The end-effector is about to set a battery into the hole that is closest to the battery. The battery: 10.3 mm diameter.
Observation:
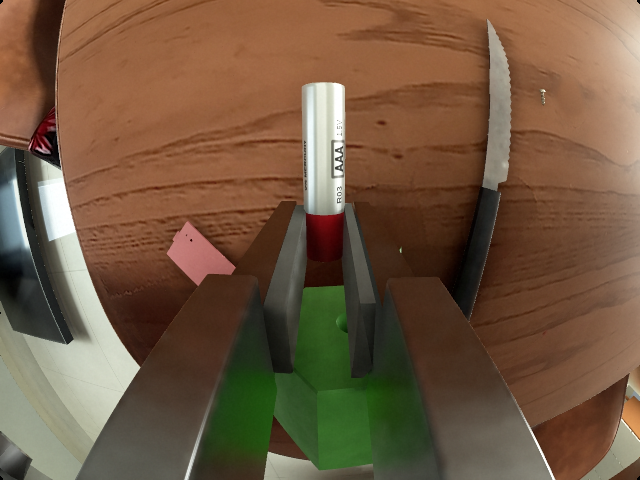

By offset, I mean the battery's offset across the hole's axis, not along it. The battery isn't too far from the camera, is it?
Yes, it is.

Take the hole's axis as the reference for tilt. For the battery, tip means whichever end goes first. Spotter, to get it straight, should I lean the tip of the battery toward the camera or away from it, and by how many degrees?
Toward the camera, 5°

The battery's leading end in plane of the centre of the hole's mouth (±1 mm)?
No

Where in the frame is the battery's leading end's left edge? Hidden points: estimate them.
(305, 258)

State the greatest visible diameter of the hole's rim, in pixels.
48

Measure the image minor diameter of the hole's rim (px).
26

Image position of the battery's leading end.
(324, 258)

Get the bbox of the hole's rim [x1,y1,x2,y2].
[336, 309, 384, 335]

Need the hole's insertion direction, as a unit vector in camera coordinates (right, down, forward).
[0.01, 0.96, 0.27]

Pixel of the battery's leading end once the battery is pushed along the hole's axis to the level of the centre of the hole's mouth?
(324, 309)

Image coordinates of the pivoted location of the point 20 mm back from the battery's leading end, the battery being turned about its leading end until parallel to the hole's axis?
(323, 183)

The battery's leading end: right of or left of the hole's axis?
Left

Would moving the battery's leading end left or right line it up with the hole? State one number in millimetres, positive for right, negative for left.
10.2

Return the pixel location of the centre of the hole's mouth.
(360, 321)

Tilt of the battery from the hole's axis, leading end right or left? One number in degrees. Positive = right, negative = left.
0

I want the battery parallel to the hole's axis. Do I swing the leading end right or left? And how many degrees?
0°
